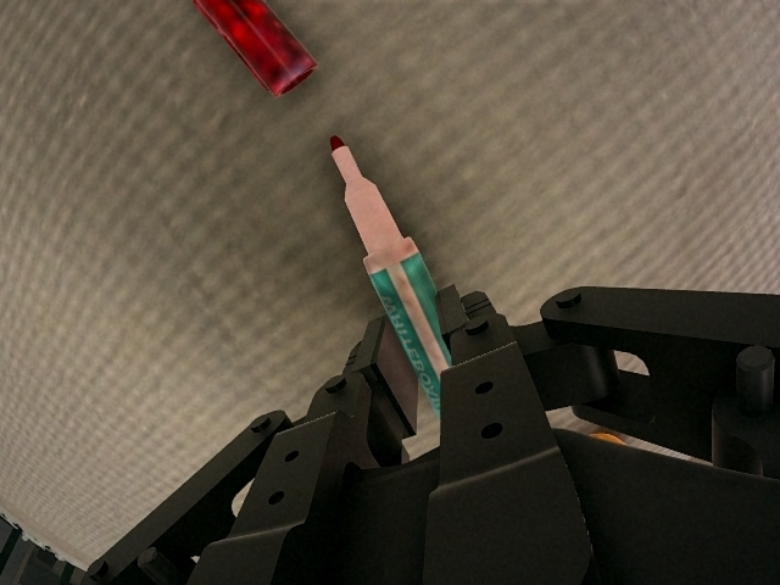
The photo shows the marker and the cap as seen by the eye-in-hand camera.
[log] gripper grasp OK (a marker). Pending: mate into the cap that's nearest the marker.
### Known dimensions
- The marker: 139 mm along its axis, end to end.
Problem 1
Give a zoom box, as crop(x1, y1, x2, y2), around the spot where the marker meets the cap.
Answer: crop(220, 20, 460, 260)
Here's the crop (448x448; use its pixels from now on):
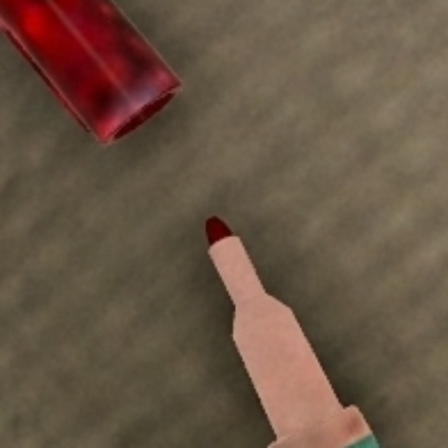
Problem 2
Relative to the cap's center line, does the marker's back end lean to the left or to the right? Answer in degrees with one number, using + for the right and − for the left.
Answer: -11
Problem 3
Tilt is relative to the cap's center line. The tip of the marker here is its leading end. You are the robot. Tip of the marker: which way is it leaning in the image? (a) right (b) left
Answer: a
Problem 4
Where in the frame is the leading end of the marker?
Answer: (211, 219)
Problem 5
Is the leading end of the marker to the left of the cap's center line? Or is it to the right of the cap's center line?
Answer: Left
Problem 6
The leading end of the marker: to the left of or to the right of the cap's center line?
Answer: Left
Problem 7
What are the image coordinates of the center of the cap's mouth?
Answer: (144, 115)
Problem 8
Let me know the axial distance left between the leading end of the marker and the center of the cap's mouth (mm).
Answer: 19.7 mm
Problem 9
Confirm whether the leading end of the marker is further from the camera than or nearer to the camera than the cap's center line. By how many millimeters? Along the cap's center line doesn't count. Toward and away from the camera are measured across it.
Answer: Unclear from this view: probably between 6.0 mm nearer and 5.0 mm further. A closer look or another angle would help.
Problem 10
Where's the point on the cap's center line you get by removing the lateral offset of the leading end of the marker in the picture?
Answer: (221, 212)
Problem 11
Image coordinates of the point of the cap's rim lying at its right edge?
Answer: (174, 93)
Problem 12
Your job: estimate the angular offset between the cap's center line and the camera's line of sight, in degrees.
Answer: 82°
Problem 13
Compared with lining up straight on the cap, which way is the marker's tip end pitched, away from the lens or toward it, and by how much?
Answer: Away from the lens, 18°
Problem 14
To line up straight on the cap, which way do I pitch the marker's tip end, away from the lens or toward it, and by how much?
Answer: Toward the lens, 18°
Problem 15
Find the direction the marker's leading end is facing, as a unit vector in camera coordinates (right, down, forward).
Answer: [-0.43, -0.90, -0.12]
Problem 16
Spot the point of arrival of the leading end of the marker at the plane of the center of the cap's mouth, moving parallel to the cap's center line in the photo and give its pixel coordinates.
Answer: (136, 125)
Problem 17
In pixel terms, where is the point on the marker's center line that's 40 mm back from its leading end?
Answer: (319, 442)
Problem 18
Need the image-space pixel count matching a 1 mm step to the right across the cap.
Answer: 6.6
